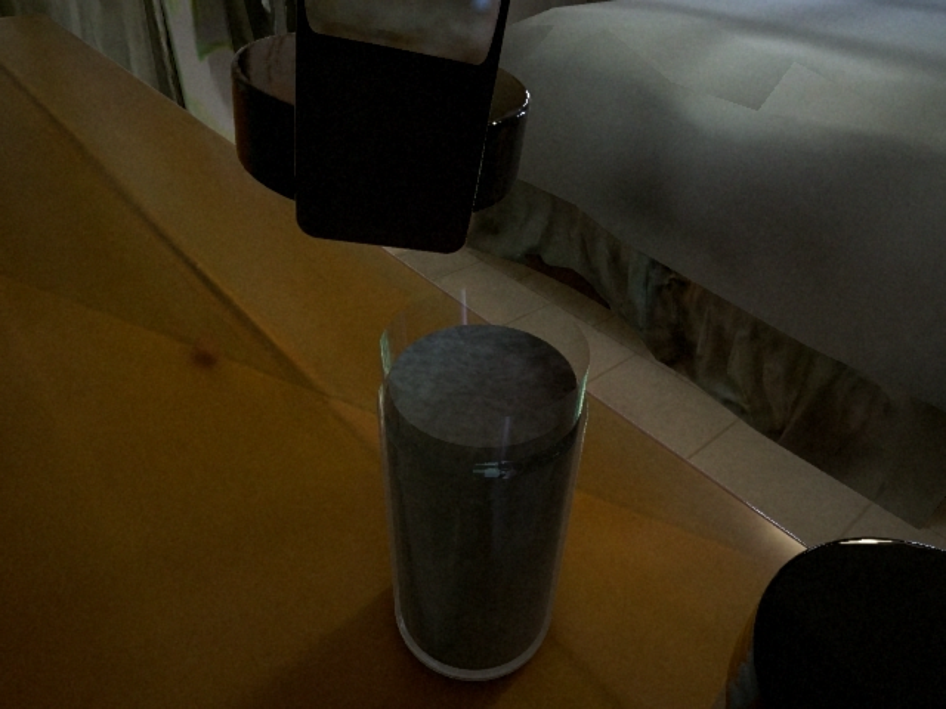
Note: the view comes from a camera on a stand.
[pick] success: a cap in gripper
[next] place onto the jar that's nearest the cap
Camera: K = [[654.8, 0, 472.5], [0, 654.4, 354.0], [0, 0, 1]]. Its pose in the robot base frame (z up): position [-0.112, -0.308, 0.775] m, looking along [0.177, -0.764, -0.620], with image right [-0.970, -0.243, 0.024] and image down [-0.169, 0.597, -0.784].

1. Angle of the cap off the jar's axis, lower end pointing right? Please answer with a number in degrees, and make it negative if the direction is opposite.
-7

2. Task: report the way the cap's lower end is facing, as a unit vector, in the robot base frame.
[0.12, 0.02, -0.99]

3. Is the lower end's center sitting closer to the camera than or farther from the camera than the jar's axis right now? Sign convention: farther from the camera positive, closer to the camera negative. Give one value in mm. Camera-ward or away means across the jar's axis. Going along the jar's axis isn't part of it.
7

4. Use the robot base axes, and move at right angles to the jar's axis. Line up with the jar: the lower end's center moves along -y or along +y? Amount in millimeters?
+y, 2 mm

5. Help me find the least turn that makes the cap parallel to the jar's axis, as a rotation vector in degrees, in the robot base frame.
[-1, 7, 0]

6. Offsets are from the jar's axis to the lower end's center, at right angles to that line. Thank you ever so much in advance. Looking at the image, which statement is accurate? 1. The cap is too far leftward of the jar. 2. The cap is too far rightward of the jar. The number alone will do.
1

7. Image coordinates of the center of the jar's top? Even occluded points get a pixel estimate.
[483, 378]

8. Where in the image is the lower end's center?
[381, 155]

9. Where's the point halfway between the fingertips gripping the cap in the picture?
[393, 160]

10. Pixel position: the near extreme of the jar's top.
[489, 448]

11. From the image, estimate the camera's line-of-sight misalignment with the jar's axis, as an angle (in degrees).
50 degrees

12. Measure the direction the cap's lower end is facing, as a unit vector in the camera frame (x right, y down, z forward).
[-0.15, 0.77, 0.62]

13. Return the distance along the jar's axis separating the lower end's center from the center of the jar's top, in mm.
42 mm

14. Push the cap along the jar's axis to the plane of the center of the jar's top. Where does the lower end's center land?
[394, 356]

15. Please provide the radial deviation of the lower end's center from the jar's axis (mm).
19 mm
